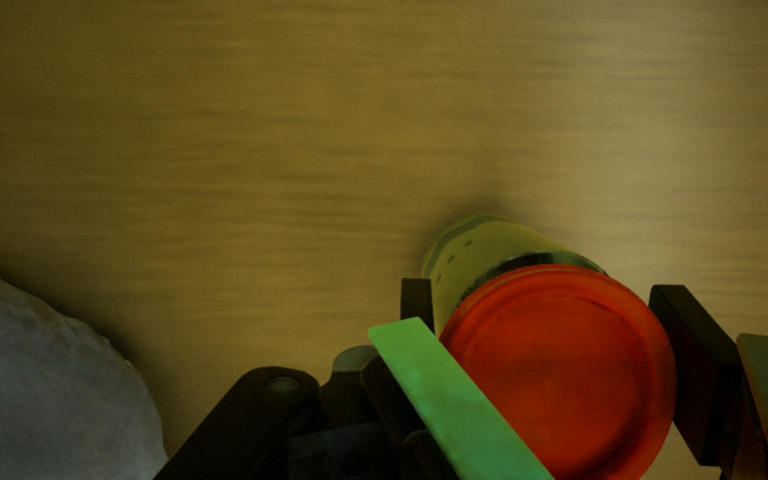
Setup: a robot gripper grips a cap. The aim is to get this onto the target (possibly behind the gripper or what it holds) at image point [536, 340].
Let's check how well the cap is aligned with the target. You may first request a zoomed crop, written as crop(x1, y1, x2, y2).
crop(240, 10, 710, 480)
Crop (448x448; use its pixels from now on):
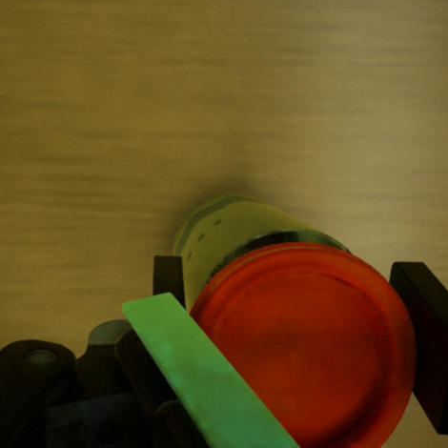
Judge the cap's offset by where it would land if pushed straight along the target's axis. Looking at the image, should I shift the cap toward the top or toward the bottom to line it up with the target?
Shift it toward the top of the image.
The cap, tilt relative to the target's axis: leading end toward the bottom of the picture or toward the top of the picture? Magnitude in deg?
16° down
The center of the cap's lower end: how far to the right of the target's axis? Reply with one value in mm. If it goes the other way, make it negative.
-3
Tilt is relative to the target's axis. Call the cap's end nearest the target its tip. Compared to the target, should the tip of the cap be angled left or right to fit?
Left.
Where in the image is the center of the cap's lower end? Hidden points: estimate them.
(295, 358)
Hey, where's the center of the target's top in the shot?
(282, 314)
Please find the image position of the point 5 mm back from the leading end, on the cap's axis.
(300, 363)
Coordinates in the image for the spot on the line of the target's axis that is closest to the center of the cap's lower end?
(309, 353)
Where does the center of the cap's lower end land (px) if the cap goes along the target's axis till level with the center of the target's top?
(270, 319)
